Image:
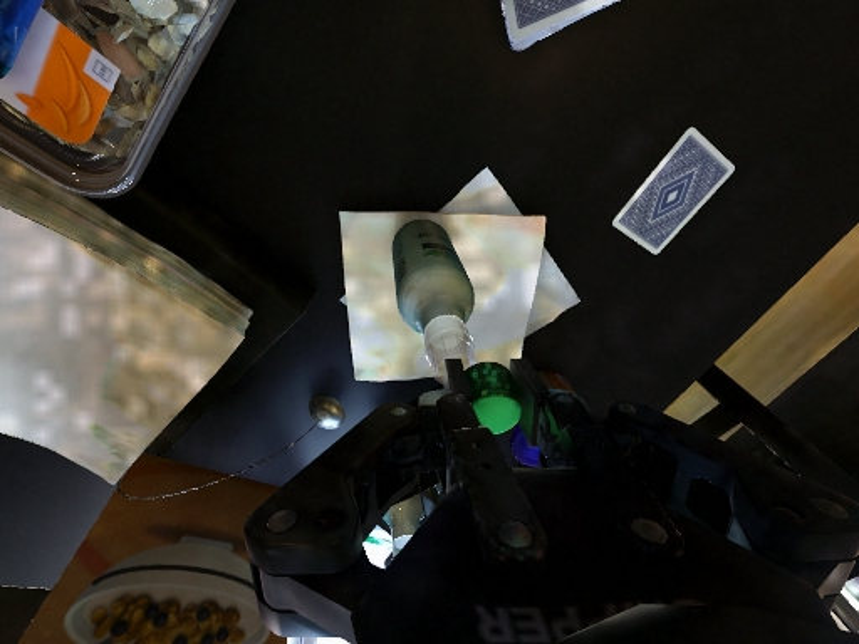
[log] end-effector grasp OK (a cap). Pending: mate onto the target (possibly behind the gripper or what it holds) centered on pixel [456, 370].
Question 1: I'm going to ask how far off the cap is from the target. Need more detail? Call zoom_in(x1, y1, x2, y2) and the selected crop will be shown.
zoom_in(360, 270, 530, 440)
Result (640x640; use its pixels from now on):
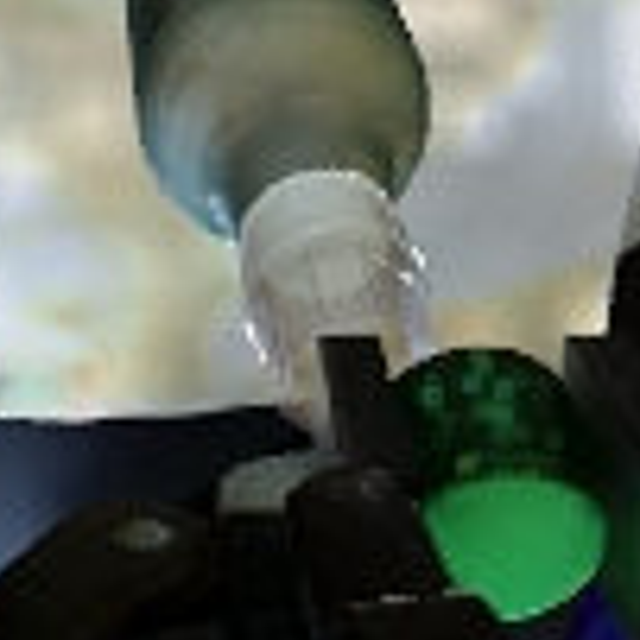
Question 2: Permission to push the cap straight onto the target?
No. Swing the cap's tail end 3 degrees to the right, pivoting on its leading end. Move the cap 10.6 mm to the left and 4.2 mm toward the viewer. Then slide it straight on.
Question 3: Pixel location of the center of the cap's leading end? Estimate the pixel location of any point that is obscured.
(468, 427)
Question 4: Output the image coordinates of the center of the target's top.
(360, 381)
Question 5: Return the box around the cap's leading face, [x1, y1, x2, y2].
[363, 343, 573, 505]
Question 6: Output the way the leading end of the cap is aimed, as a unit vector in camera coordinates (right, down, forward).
[-0.06, -0.53, 0.85]
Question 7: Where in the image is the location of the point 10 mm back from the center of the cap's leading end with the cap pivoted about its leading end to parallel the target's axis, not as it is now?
(489, 486)
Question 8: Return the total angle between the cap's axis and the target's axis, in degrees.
4
